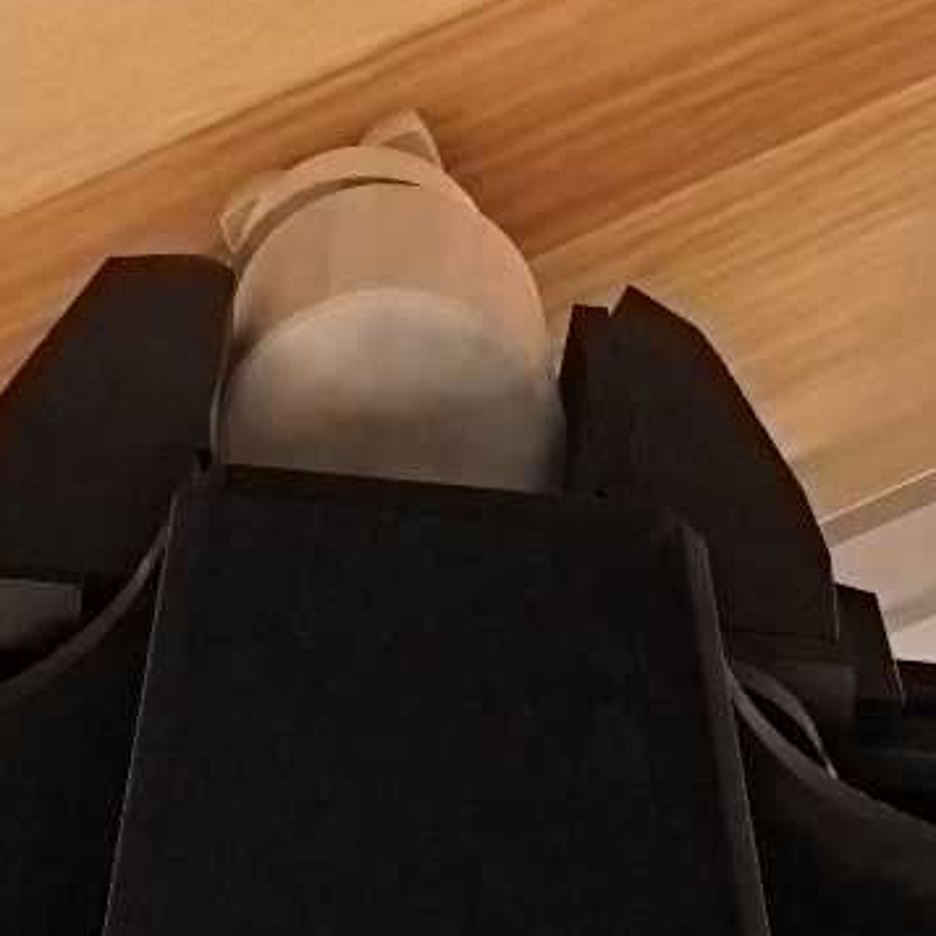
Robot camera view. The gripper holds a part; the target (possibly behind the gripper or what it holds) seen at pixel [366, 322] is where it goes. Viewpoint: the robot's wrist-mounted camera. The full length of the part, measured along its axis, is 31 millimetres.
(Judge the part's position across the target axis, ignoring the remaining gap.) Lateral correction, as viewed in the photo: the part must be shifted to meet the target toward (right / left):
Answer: Left
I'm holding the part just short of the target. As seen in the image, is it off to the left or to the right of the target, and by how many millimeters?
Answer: To the right, 2 mm
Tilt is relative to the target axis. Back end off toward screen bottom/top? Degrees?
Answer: Toward screen bottom, 10°
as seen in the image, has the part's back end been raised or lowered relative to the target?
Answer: it's been lowered.
